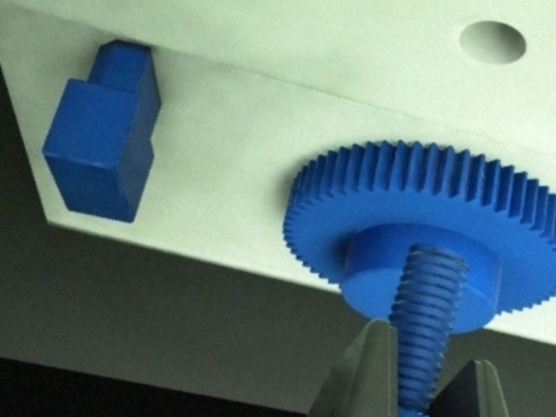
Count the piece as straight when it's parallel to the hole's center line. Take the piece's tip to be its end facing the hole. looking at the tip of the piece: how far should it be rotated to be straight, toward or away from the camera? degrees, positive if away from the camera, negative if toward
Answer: +8°

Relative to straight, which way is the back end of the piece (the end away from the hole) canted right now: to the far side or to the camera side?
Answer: Far side

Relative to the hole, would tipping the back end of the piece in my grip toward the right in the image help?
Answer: Yes

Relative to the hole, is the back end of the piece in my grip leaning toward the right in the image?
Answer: No

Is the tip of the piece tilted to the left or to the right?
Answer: The tip is tilted to the right.

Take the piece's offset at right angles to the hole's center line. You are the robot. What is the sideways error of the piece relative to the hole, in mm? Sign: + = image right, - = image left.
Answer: -2.4 mm

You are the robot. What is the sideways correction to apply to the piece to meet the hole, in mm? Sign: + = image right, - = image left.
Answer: +2.4 mm

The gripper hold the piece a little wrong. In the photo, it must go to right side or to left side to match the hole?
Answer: Right side

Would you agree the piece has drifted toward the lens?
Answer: No
